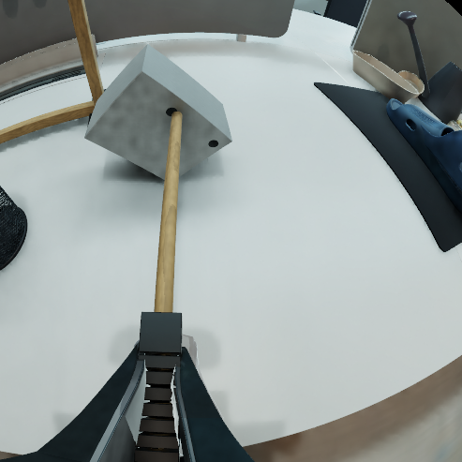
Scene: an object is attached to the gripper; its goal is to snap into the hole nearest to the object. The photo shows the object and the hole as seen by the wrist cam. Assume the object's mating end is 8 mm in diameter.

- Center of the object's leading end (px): (177, 114)
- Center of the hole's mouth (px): (171, 112)
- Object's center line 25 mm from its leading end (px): (175, 131)
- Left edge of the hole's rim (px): (165, 112)
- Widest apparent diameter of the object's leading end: 11 px
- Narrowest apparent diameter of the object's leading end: 9 px
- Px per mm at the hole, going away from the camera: 1.0
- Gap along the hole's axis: 0.6 mm
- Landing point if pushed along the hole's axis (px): (177, 114)

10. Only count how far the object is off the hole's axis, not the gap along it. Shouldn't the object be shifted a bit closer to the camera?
Yes

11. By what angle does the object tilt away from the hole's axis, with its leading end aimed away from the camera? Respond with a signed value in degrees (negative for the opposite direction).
+5

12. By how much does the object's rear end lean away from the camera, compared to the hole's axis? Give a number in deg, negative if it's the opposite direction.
-5

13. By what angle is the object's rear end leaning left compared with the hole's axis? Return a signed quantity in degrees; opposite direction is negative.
+4
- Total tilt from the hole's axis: 6°
